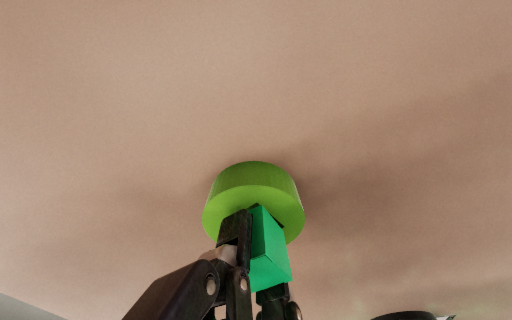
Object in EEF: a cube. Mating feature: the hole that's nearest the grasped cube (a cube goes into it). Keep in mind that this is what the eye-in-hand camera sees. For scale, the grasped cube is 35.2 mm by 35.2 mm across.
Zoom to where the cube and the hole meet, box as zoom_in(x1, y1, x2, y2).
zoom_in(190, 180, 330, 320)
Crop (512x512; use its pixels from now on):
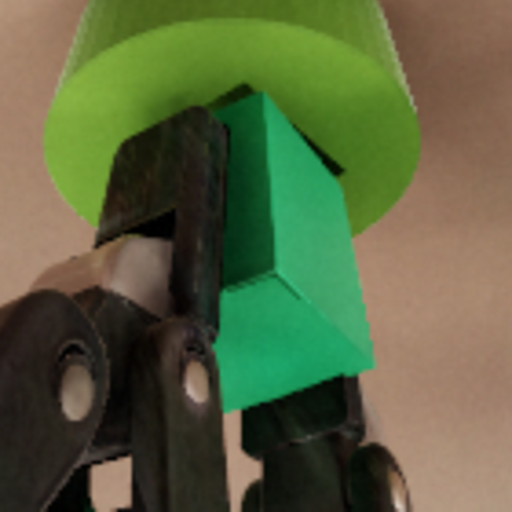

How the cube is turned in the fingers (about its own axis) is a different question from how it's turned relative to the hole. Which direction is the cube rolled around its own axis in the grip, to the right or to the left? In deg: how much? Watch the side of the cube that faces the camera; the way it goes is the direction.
right, 6.9°

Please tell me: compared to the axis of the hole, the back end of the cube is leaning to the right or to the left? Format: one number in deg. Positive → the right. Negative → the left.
1.1

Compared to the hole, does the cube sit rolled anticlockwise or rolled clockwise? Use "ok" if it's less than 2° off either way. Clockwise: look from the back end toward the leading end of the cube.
clockwise

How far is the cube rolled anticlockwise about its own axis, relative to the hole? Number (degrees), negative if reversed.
-8.2
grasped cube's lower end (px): (232, 170)
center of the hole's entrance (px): (232, 164)
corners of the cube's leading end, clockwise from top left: (116, 153), (263, 88), (342, 186), (207, 238)
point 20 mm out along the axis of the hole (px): (231, 255)
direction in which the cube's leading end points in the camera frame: [-0.03, -0.51, 0.86]
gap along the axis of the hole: 0.3 cm
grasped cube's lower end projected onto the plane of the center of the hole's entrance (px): (232, 159)
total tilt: 1.5°
